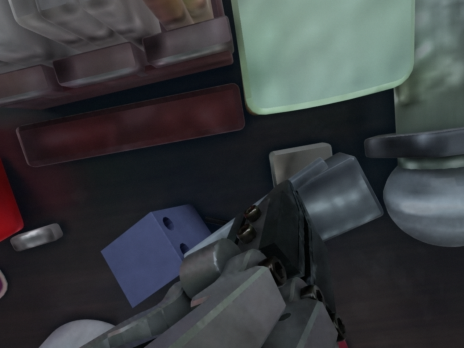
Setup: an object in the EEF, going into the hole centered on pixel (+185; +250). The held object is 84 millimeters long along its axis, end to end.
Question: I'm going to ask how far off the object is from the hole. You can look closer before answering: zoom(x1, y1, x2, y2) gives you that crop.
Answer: zoom(160, 210, 260, 310)
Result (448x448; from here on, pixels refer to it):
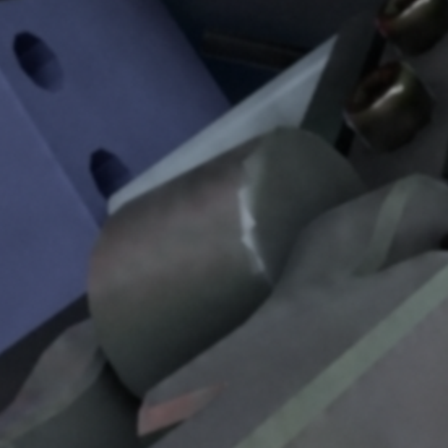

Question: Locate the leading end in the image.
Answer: (124, 220)

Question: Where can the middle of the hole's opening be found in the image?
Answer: (115, 181)

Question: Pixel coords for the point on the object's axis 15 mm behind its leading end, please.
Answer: (221, 151)

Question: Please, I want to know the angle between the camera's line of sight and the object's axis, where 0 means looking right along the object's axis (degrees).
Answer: 60

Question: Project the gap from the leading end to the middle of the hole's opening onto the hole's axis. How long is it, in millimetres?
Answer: 2.3 mm

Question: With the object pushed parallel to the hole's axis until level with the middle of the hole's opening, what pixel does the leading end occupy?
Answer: (109, 231)

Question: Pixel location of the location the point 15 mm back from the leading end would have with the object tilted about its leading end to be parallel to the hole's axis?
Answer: (222, 150)

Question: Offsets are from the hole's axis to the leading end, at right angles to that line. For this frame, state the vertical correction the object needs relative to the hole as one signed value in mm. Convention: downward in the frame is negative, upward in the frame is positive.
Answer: +4.5 mm

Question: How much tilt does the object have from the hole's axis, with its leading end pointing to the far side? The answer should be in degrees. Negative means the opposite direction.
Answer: 1

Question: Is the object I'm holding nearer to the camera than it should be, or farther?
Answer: It's nearer than it should be.

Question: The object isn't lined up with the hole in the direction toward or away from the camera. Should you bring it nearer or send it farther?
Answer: Farther
